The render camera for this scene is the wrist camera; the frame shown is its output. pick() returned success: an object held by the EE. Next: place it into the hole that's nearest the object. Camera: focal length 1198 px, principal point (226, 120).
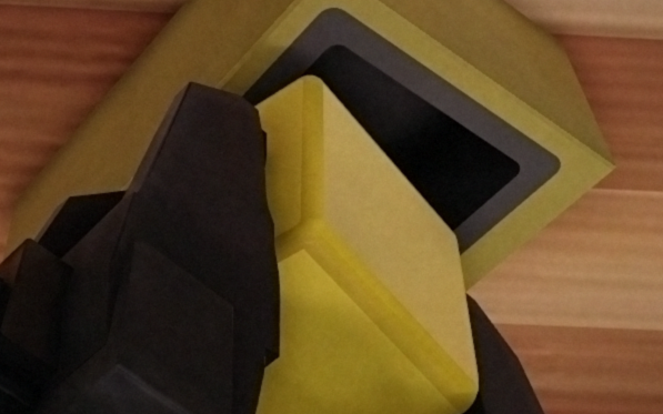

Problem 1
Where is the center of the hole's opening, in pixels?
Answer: (351, 184)

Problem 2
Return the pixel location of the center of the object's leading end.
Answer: (293, 207)

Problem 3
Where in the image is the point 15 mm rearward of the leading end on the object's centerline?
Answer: (289, 290)

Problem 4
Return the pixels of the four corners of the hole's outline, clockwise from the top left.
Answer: (335, 39), (525, 167), (365, 306), (181, 200)

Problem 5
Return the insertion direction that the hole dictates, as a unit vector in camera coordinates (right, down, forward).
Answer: [-0.01, -0.59, 0.81]

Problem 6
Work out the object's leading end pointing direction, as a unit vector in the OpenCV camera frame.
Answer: [0.07, -0.55, 0.83]

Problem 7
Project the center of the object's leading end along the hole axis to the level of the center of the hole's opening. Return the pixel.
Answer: (291, 185)

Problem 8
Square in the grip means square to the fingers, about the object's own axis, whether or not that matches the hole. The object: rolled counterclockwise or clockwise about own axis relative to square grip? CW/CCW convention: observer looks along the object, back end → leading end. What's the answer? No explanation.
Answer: clockwise

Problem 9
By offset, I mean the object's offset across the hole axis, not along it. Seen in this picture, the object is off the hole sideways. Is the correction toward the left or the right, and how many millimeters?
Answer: Toward the right, 7.5 mm

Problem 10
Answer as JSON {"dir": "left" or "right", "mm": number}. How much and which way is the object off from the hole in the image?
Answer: {"dir": "left", "mm": 7.5}

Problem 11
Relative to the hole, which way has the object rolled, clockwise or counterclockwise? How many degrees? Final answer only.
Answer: clockwise, 13.7 degrees

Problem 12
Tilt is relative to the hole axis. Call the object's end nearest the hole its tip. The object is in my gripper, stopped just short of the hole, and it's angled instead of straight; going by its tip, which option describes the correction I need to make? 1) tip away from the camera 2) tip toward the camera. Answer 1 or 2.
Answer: 2
